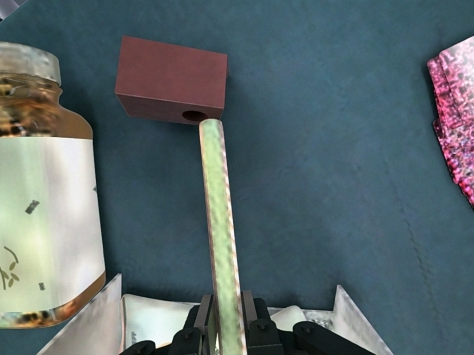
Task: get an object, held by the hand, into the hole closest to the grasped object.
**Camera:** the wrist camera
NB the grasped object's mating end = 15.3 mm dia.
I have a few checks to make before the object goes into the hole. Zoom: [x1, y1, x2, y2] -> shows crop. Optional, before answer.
[160, 90, 270, 200]
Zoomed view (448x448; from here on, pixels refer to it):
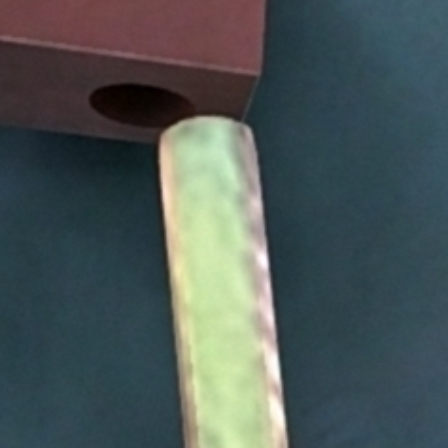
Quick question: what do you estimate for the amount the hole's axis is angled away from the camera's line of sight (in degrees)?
67
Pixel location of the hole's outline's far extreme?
(143, 127)
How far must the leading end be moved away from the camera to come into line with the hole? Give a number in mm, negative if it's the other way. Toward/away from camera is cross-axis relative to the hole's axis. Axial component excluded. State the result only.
3.0
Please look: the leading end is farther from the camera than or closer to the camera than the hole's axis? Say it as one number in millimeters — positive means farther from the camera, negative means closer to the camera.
-3.0
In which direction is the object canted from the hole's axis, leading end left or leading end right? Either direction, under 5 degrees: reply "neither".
left
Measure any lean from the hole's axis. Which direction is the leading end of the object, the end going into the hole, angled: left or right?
left
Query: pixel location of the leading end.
(205, 128)
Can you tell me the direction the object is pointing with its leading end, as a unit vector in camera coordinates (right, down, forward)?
[-0.11, -0.99, 0.10]
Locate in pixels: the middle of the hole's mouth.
(143, 106)
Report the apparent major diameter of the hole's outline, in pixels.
110
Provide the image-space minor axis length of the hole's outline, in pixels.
43
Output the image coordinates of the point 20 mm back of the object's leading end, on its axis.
(217, 250)
